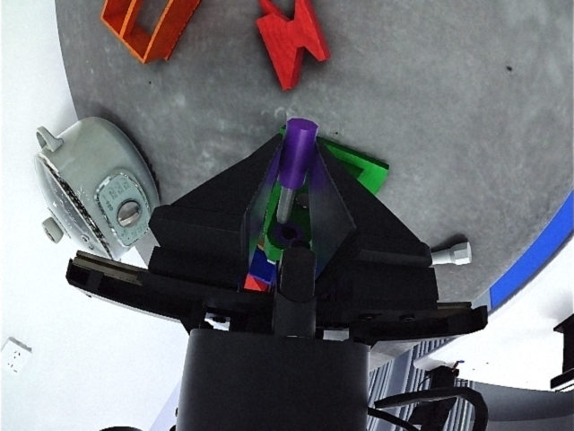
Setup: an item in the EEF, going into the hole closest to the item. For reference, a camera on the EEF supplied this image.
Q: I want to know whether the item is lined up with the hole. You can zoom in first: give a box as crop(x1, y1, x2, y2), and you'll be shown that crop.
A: crop(240, 150, 340, 250)
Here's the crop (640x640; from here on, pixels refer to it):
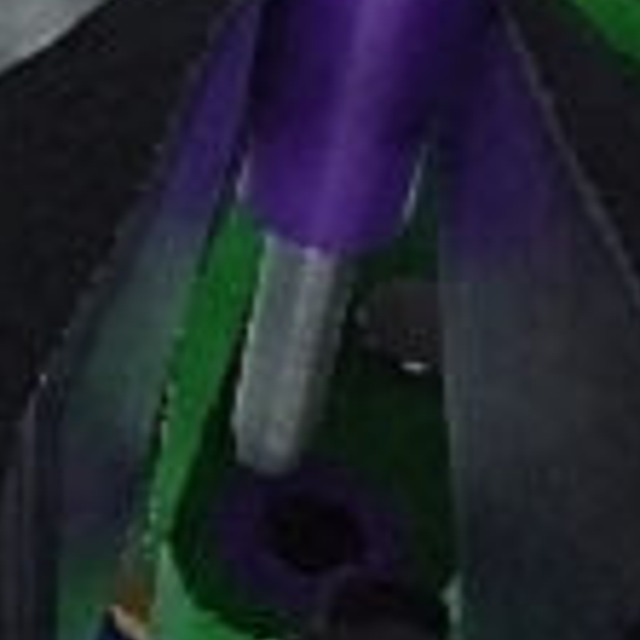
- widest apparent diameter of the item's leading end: 70 px
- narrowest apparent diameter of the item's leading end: 47 px
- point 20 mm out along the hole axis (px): (349, 386)

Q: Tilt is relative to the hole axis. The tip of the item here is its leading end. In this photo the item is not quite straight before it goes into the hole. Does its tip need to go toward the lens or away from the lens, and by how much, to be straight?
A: Away from the lens, 5°

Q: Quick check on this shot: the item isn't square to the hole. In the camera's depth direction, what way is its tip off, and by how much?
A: Toward the camera, 5°
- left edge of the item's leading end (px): (234, 447)
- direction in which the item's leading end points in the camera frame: [-0.17, 0.74, 0.66]
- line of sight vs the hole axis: 40 degrees

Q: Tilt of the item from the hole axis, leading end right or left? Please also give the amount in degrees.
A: 0 degrees
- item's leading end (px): (268, 454)
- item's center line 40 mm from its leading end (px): (346, 93)
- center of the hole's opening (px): (311, 536)

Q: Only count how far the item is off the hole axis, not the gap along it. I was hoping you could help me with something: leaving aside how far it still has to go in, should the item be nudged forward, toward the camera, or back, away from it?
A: forward

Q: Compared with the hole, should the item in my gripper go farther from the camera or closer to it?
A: It should go closer to the camera.
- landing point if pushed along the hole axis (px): (265, 468)
